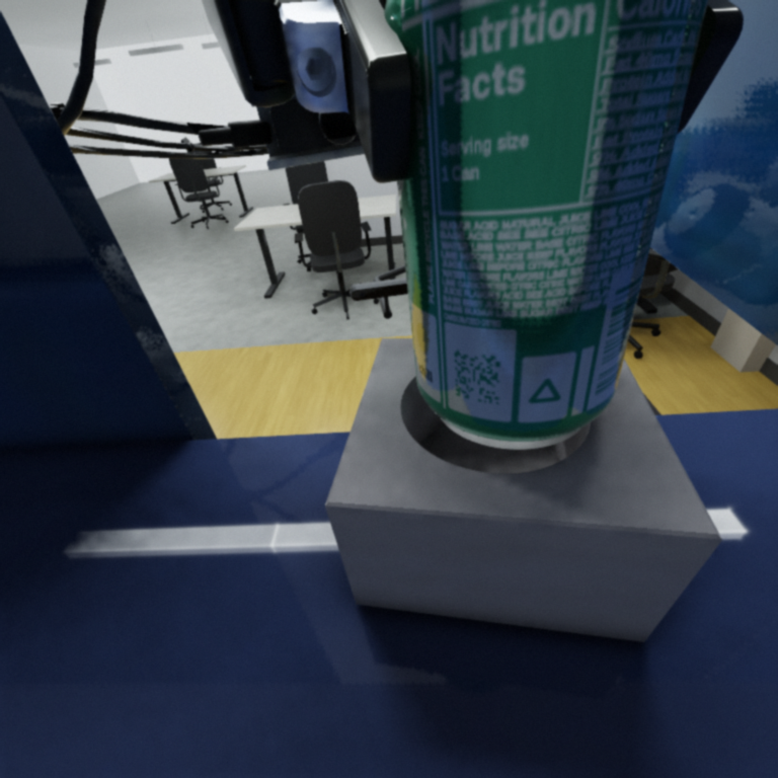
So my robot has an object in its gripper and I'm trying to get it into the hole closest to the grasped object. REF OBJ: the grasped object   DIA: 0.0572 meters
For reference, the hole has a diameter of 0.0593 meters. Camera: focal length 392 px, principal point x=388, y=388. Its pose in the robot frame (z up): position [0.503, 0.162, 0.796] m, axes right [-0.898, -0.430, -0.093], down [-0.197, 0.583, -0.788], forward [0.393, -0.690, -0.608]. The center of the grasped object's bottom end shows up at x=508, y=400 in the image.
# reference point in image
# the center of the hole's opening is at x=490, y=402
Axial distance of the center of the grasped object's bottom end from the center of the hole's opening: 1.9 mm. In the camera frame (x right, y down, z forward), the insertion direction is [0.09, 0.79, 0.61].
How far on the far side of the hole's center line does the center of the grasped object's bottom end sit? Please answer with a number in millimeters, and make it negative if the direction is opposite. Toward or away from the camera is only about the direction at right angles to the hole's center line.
-0.4

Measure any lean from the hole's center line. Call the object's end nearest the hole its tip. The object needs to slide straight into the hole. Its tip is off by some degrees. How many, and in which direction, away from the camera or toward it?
4 degrees, toward the camera.

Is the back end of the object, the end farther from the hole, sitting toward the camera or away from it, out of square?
Away from it

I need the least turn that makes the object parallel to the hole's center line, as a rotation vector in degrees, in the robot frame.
[-3, -3, 0]

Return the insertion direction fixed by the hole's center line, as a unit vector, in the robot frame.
[0.00, 0.00, -1.00]

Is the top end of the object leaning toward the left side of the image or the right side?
Left side

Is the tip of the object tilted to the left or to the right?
The tip is tilted to the right.

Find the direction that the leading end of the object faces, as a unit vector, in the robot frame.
[-0.06, 0.06, -1.00]

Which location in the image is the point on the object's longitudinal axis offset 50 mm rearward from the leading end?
x=517, y=238

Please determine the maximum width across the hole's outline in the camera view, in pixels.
191 px

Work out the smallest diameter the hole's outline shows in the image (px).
119 px

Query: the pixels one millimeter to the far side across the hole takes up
2.0

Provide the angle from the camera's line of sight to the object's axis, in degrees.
55°

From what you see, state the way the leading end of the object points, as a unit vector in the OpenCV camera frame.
[0.12, 0.83, 0.54]

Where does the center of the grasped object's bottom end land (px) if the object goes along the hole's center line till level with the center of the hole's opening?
x=507, y=405

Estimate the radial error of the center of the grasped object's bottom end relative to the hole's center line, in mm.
5.4 mm
